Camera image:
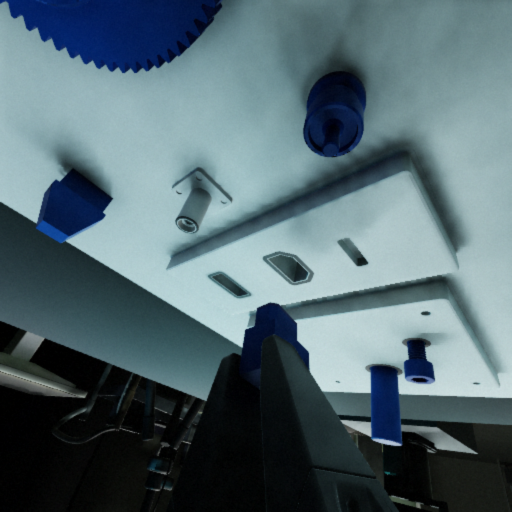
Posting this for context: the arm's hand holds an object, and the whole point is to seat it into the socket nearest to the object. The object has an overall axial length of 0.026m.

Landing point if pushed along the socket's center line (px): (288, 266)
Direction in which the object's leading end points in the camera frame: [0.10, -0.63, 0.77]
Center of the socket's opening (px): (290, 268)
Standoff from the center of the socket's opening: 23 mm
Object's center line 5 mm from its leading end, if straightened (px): (276, 330)

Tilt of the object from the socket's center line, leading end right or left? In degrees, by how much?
Left, 6 degrees

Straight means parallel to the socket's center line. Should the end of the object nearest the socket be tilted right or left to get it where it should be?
right

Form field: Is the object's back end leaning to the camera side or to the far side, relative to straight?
The back end leans 14° to the camera side.
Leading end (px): (278, 317)
